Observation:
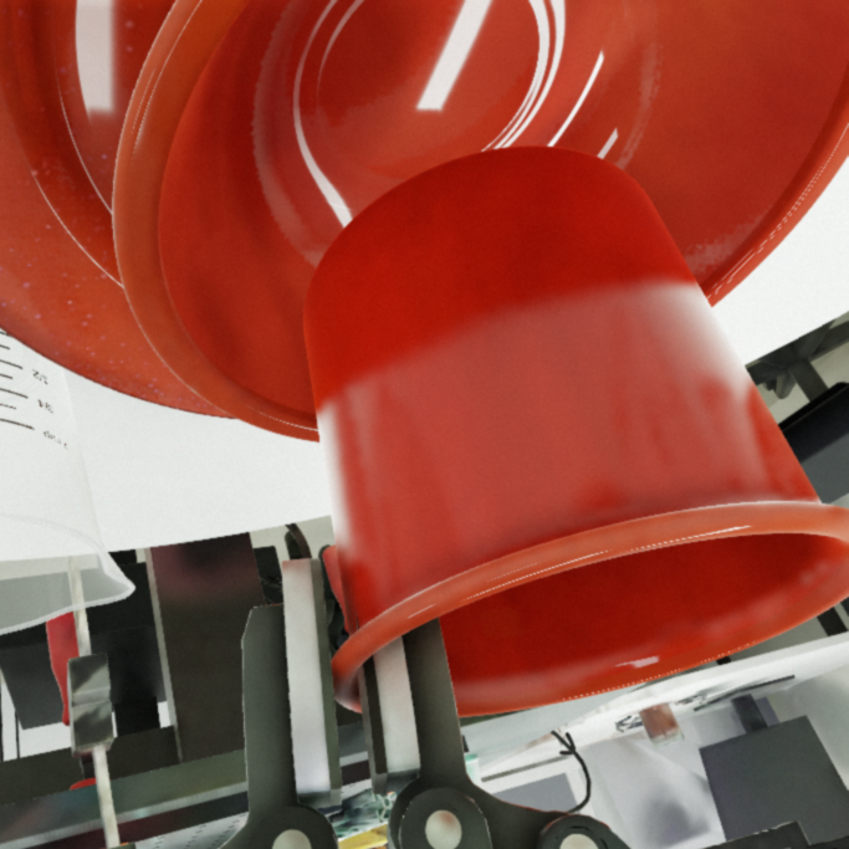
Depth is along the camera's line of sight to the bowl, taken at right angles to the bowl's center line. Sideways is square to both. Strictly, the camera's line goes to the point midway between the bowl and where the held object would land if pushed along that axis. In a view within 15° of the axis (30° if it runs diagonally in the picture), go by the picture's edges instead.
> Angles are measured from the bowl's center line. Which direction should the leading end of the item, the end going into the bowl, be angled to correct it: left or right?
left
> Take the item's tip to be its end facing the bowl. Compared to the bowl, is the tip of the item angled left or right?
Right.
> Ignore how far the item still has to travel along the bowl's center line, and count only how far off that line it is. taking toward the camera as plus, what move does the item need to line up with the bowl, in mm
+5 mm
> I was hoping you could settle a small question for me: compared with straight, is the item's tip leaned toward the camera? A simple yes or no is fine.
No
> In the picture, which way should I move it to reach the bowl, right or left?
right
